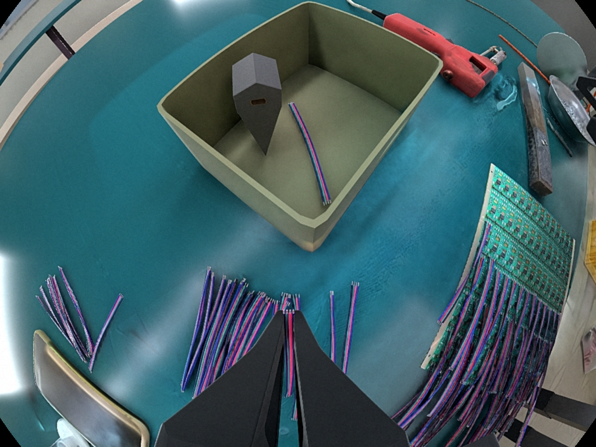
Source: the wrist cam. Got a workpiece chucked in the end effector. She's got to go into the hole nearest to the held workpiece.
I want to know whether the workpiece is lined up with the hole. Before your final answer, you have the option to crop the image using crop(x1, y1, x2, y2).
crop(110, 10, 470, 370)
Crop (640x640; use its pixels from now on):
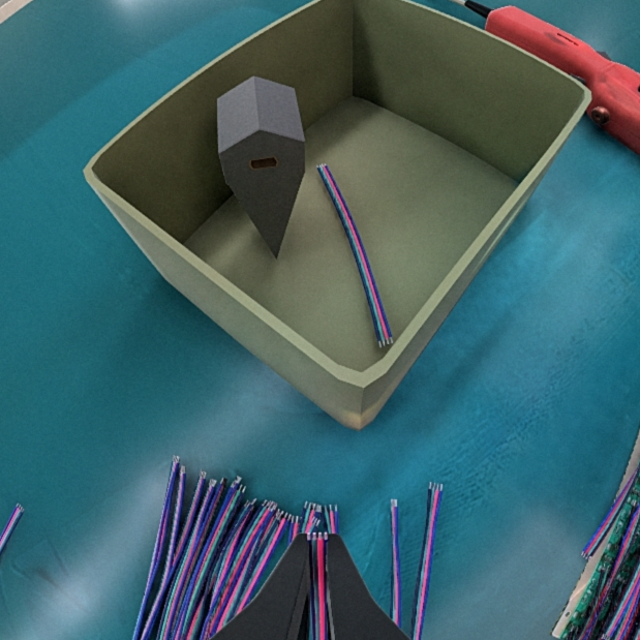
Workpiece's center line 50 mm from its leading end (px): [316, 633]
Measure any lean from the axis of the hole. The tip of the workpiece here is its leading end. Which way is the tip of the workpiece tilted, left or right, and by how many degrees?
Right, 7 degrees
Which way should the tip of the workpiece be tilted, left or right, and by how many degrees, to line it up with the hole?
Left, 7 degrees
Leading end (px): [317, 533]
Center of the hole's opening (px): [263, 163]
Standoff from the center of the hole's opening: 109 mm
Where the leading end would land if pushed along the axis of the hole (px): [262, 157]
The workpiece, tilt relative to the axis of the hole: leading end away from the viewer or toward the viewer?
Toward
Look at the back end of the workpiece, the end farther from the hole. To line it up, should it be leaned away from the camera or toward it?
Toward it
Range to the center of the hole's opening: 14.4 cm
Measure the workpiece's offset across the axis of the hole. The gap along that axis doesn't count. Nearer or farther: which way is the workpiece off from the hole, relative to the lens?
Nearer
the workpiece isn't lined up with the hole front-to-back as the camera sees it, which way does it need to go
back, away from the camera
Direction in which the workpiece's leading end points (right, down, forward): [0.03, -0.88, -0.48]
